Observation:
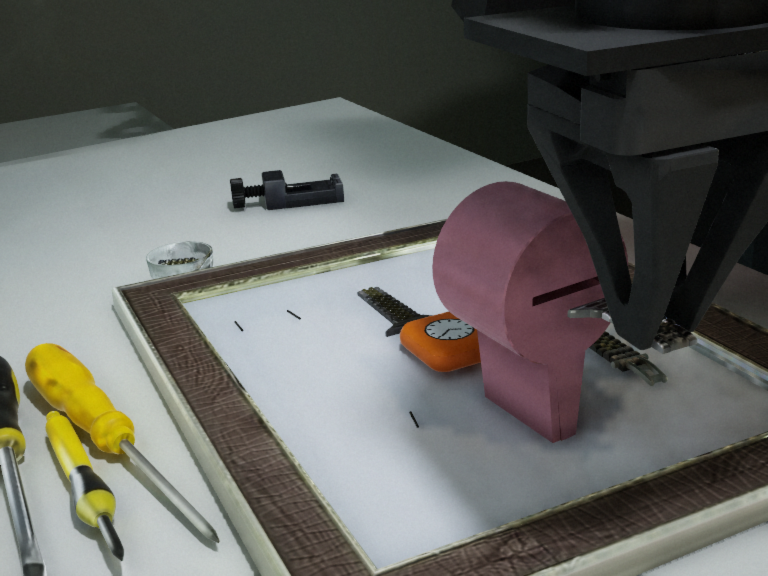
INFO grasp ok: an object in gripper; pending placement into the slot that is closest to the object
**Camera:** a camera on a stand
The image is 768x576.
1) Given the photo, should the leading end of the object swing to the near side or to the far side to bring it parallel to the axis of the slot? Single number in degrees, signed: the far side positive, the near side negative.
1.2
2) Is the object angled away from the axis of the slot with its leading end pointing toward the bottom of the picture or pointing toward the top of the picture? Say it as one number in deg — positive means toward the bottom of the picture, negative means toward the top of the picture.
-0.4
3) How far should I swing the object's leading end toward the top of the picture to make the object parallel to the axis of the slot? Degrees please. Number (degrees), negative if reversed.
-0.4
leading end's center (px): x=603, y=300
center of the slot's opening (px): x=568, y=290
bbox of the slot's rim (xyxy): [532, 275, 602, 306]
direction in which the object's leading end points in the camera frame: [-0.52, -0.34, 0.78]
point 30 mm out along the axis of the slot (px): x=627, y=319
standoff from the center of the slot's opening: 16.7 mm
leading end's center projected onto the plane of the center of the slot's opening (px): x=571, y=285
